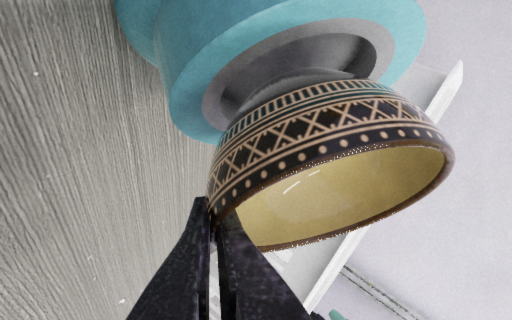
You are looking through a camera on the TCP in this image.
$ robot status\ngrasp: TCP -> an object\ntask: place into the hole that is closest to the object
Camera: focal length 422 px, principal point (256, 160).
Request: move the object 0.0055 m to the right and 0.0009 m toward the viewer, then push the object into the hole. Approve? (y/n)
No. Tilt the object's tail end 6° away from the viewer, pivoting on its leading end. Then make that move, and guide it straight in.
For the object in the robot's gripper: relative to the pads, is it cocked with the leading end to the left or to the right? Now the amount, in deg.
Left, 11°
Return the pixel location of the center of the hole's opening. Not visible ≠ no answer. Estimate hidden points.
(298, 87)
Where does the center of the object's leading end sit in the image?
(292, 101)
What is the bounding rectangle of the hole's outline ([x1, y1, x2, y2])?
[220, 33, 376, 127]
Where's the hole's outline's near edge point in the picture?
(283, 44)
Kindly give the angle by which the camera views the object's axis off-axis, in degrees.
58°
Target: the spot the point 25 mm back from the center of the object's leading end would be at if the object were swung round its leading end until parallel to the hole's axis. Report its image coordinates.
(307, 144)
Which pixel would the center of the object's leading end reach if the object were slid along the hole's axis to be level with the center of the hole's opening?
(288, 92)
